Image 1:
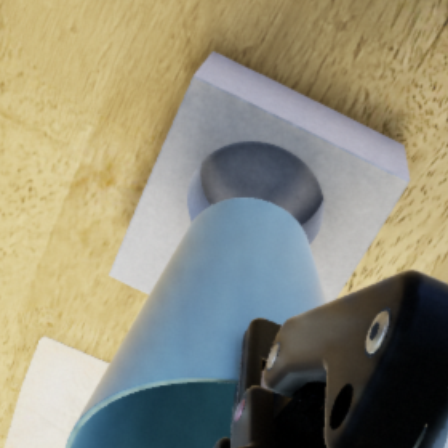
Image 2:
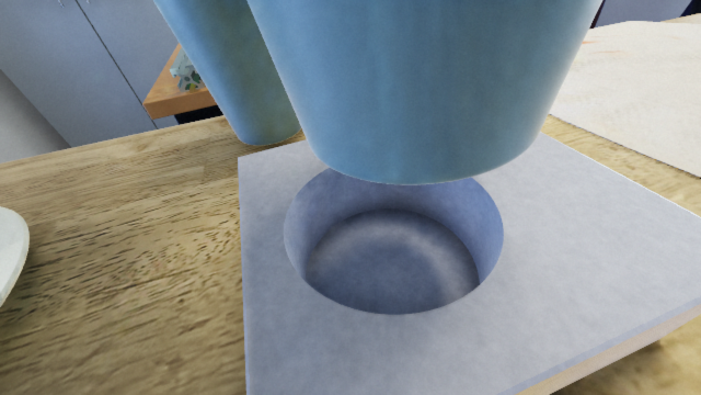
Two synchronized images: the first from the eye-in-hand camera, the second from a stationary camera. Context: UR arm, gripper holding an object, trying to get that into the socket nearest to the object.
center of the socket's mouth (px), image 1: (254, 206)
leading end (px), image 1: (246, 251)
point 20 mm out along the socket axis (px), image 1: (248, 227)
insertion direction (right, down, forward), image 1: [0.10, -0.40, 0.91]
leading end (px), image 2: (413, 128)
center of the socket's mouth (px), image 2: (387, 211)
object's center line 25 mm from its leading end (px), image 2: (412, 10)
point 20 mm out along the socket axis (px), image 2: (386, 153)
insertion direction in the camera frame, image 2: [0.10, 0.74, 0.67]
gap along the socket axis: 22 mm
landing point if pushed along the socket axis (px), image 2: (410, 194)
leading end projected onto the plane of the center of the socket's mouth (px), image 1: (253, 226)

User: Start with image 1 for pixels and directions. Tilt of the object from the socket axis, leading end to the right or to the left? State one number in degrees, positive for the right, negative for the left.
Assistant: -5

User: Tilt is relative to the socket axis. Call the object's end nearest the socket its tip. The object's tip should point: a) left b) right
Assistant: b

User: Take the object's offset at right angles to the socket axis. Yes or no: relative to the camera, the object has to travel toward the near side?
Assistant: Yes

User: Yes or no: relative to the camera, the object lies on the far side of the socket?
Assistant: Yes

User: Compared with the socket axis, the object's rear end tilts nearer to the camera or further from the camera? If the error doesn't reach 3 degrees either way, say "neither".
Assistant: neither

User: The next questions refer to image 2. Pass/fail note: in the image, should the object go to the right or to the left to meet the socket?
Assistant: To the left

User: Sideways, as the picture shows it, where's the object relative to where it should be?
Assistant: Too far right

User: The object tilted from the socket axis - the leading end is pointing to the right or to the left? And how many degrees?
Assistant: right, 3 degrees

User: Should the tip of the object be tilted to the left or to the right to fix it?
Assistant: The tip should be tilted to the left.

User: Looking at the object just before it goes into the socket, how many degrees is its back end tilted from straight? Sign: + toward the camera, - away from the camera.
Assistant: -4°

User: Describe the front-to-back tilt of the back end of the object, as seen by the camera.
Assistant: Leaning away from the camera
